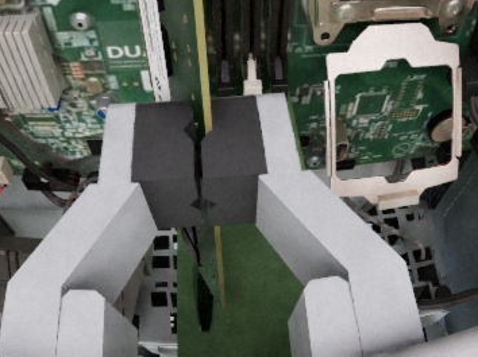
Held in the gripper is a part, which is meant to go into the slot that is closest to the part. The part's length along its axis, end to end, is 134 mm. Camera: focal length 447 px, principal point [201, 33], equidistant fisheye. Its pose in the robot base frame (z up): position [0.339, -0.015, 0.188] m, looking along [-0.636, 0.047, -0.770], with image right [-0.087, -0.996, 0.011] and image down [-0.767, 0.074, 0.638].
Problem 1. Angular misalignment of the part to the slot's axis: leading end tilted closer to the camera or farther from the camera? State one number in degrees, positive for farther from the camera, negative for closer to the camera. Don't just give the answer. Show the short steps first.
If it were straight, the part would be seen about 20° from end-on
It's seen about 27° from end-on
Its tail end leans 27 - 20 = 7° farther from the camera, so its leading end points closer to the camera
Answer: -7
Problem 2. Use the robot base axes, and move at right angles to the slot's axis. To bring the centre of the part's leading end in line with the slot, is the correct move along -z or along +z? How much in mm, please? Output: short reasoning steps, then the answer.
Move right ≈ 0.1 mm, along [-0.03, -0.99, -0.13]
Move farther from the camera ≈ -0.1 mm, along [0.00, 0.13, -0.99]
z: 0.1 × -0.13 + -0.1 × -0.99 = 0.1 mm
Answer: +z, 0.1 mm
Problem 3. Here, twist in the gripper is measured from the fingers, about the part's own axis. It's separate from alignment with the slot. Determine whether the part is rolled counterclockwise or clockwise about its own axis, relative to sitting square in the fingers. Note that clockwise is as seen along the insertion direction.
Counterclockwise
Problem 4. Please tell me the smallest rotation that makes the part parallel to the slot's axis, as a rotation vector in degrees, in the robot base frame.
[0, -7, -1]
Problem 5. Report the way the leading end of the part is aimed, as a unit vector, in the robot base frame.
[-0.99, 0.02, 0.12]
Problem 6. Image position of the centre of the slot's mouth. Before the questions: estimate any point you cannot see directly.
[203, 279]
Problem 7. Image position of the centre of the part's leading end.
[201, 271]
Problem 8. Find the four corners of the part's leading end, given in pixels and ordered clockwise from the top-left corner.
[181, 237], [185, 236], [223, 306], [219, 308]
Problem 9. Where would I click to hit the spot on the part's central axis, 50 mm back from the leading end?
[185, 170]
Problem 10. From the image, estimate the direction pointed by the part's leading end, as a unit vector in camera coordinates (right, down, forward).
[0.07, 0.84, 0.54]
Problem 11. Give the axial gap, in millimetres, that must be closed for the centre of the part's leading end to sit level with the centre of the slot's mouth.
8.2 mm
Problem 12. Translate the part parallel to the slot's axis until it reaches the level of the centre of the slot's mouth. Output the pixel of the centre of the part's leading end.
[202, 279]
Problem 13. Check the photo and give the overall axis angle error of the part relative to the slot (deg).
7 degrees
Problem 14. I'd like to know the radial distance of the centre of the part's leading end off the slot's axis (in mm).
0.2 mm
